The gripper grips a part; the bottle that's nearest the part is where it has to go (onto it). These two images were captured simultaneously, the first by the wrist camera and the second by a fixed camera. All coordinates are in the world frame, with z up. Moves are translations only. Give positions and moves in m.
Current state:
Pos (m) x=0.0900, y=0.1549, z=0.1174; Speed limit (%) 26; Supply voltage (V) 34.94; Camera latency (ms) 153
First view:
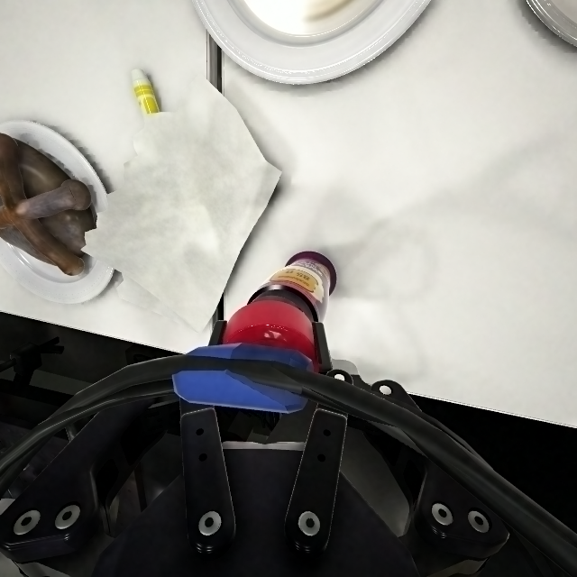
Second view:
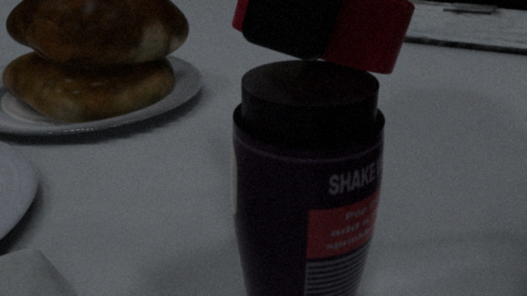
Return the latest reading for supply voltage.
34.94 V
